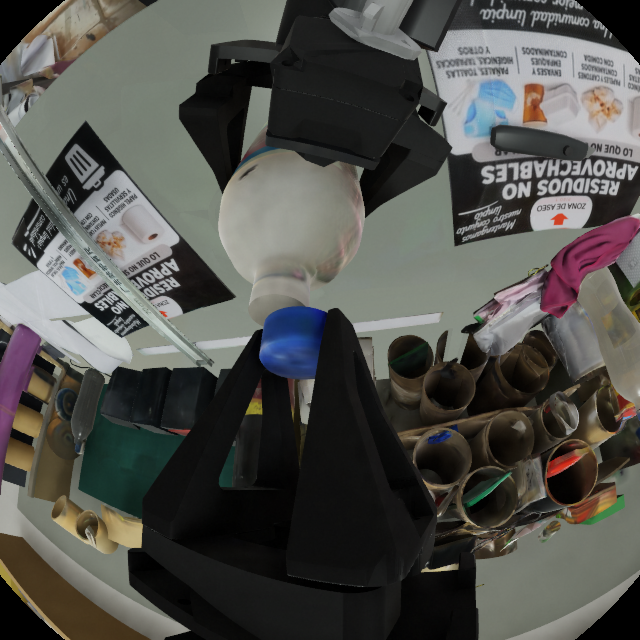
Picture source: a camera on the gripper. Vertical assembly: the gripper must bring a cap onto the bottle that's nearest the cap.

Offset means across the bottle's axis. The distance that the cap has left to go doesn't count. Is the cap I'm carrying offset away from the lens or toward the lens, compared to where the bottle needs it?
It's offset toward the lens.
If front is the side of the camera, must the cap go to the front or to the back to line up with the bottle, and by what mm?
To the back, 3 mm.
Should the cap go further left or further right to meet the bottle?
left
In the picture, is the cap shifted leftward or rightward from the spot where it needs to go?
It's shifted rightward.
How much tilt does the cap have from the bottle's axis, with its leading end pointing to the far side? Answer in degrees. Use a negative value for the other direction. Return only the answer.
-1
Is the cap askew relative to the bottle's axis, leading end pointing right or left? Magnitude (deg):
0°
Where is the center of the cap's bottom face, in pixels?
(301,328)
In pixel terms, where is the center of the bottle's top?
(278,313)
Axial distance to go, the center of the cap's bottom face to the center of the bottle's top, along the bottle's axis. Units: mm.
8 mm
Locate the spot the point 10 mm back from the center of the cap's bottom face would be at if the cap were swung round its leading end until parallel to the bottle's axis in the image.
(300,352)
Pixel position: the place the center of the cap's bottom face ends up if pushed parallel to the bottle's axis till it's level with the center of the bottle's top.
(302,311)
